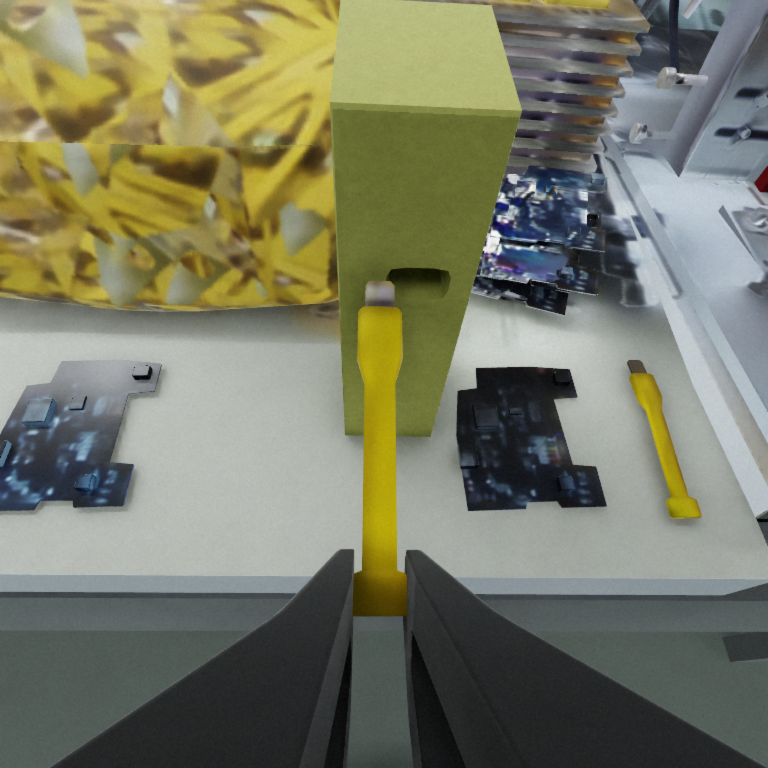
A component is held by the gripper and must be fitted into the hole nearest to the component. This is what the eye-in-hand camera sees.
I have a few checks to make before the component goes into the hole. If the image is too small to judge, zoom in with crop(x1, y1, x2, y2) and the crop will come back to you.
crop(230, 150, 530, 450)
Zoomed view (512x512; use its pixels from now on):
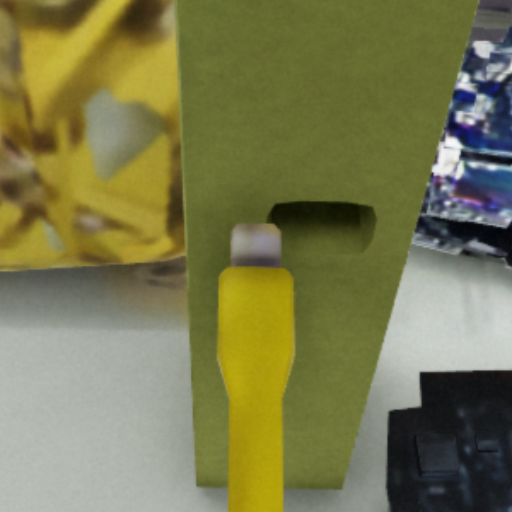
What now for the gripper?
Swing the component's tail end 12 deg toward the viewer, pivoting on its leading end. Shift the component 8.7 mm to the right and 7.2 mm away from the viewer. Then push it straight in.
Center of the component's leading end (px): (256, 226)
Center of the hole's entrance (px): (320, 229)
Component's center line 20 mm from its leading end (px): (255, 368)
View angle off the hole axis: 46 deg
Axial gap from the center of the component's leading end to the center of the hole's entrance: 6.2 mm
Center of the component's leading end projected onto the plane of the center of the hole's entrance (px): (256, 193)
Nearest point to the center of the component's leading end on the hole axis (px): (322, 261)
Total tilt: 12 deg
